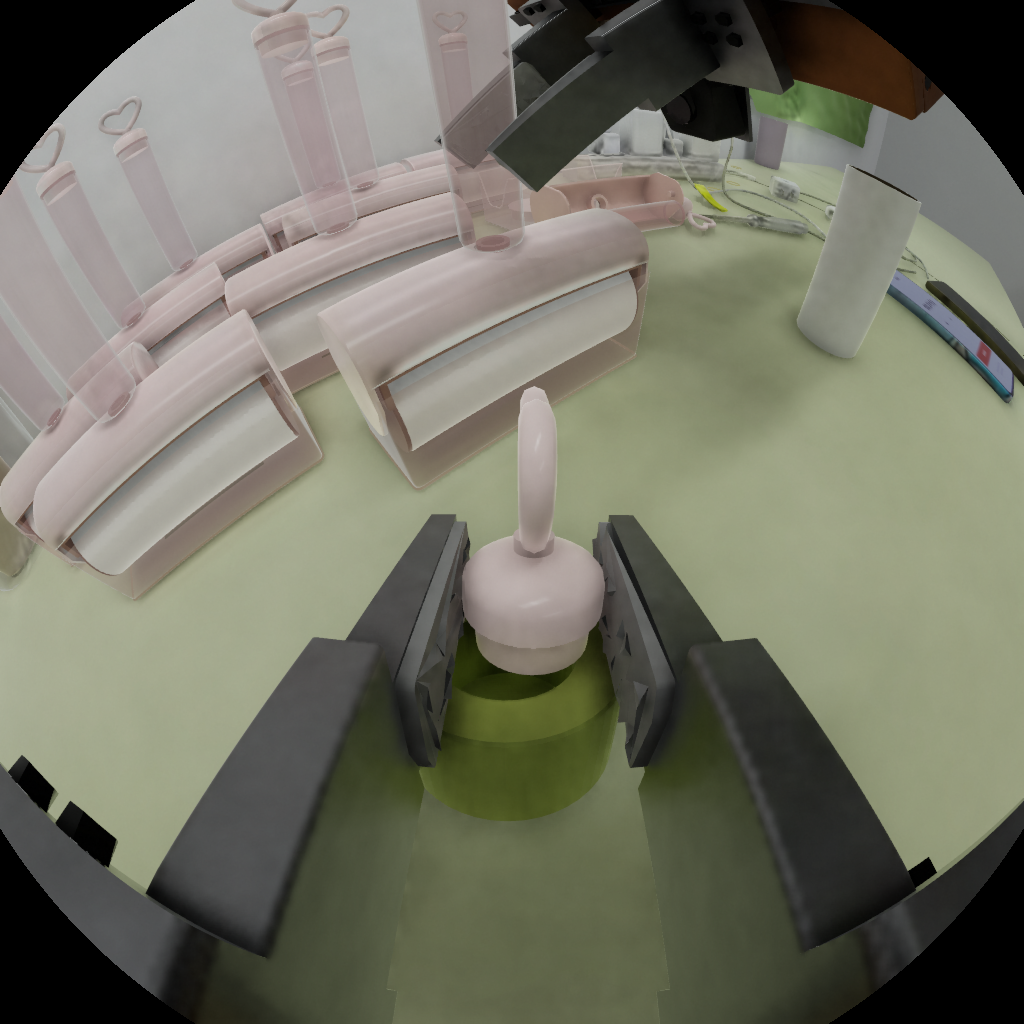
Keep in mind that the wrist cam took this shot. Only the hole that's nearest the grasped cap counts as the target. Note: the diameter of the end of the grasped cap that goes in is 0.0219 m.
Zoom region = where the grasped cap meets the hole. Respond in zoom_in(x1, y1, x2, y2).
zoom_in(320, 330, 890, 900)
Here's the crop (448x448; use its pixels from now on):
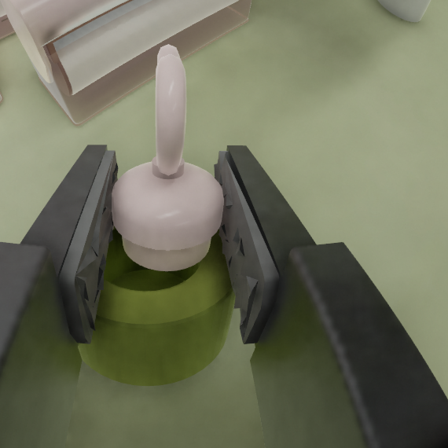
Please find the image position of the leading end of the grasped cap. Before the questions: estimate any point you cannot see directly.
(166, 240)
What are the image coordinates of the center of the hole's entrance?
(146, 252)
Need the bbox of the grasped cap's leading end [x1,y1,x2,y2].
[122, 215, 210, 271]
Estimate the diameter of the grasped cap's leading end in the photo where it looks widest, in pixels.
87 px
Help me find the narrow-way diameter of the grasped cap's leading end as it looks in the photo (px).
56 px
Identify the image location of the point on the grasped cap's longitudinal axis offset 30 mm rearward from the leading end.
(168, 103)
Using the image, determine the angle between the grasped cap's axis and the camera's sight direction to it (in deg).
50.0 deg
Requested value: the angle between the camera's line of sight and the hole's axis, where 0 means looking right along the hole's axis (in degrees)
51.6 deg
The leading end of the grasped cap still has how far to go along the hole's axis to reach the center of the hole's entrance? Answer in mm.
1 mm
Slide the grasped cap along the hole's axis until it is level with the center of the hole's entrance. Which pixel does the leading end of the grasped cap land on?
(166, 245)
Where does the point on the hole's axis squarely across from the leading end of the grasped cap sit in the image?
(146, 248)
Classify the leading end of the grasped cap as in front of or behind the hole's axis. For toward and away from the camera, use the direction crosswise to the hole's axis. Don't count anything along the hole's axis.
Behind
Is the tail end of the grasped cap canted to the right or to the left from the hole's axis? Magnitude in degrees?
Right, 0.3 deg
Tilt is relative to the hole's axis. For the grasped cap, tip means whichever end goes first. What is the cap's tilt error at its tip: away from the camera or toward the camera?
The tip is off by 3.8° away from the camera.
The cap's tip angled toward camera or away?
away
